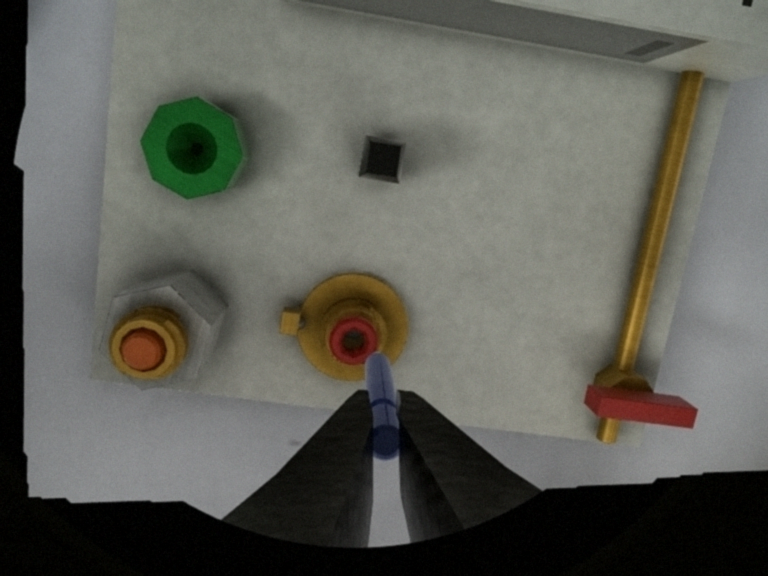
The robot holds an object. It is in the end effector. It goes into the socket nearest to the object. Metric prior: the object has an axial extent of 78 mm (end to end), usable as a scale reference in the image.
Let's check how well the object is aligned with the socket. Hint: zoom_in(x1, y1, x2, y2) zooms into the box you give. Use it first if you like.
zoom_in(320, 300, 430, 410)
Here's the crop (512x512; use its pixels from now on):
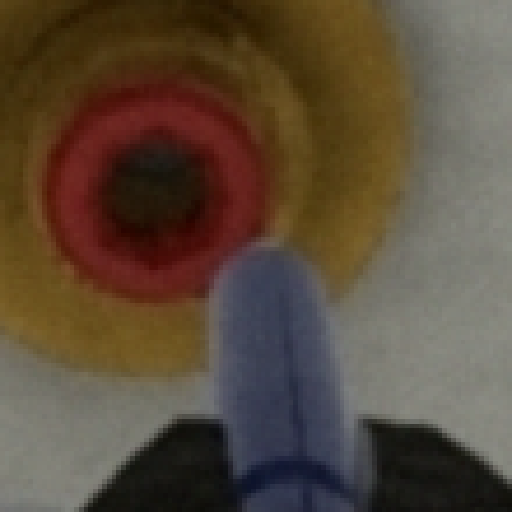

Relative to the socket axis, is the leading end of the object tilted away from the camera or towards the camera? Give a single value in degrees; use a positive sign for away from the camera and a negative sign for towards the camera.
4.6

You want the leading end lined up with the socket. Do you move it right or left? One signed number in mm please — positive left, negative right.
7

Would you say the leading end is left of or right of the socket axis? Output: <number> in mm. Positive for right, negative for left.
7

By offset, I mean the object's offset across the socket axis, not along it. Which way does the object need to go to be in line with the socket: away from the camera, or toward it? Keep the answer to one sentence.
It needs to go away from the camera.

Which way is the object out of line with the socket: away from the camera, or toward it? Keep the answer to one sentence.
It is out of line toward the camera.

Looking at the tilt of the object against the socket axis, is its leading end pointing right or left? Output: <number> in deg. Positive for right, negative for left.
1.1
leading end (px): (264, 264)
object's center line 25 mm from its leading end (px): (274, 358)
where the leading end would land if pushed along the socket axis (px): (248, 164)
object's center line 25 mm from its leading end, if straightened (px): (285, 389)
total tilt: 4.7°
